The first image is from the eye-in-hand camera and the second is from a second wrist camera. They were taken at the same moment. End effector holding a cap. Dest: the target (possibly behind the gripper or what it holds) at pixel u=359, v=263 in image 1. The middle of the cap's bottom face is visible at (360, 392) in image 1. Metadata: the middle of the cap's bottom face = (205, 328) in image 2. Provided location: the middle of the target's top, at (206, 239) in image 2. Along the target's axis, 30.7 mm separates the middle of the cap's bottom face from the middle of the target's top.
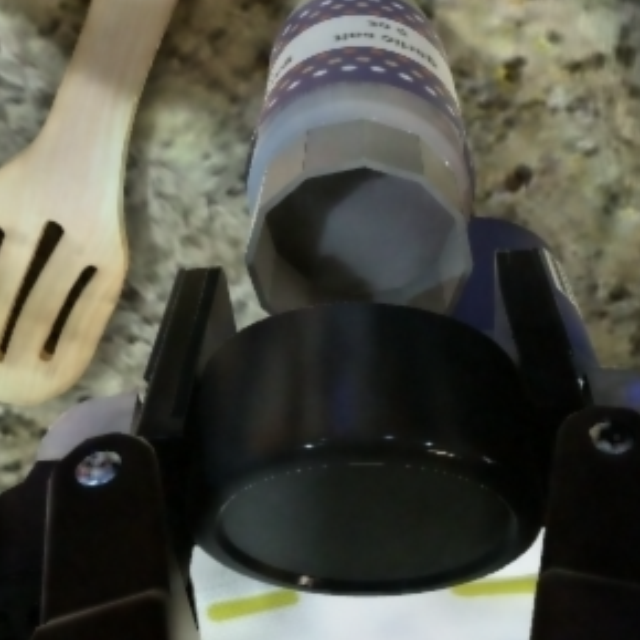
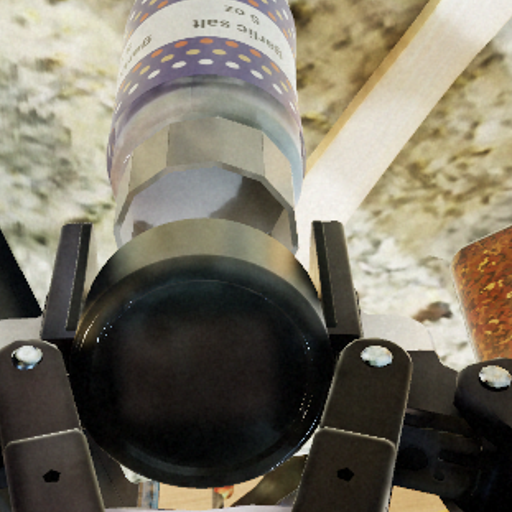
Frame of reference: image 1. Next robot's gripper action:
Swing the cap's rear end 17° closer to the camera, pivoting on its leading end. Shift the cap 2 mm closer to the camera. Then guide it straight on.
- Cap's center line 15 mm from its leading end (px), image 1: (363, 491)
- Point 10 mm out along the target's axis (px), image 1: (359, 296)
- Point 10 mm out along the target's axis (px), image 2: (206, 269)
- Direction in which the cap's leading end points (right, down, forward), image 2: [0.00, -0.40, 0.92]
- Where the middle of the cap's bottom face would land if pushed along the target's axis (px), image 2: (207, 230)
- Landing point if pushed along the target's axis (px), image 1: (359, 274)
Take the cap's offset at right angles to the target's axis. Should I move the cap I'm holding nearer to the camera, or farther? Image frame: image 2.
I should move it farther.
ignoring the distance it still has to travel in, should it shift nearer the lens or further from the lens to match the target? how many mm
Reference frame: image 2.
further from the lens, 2 mm
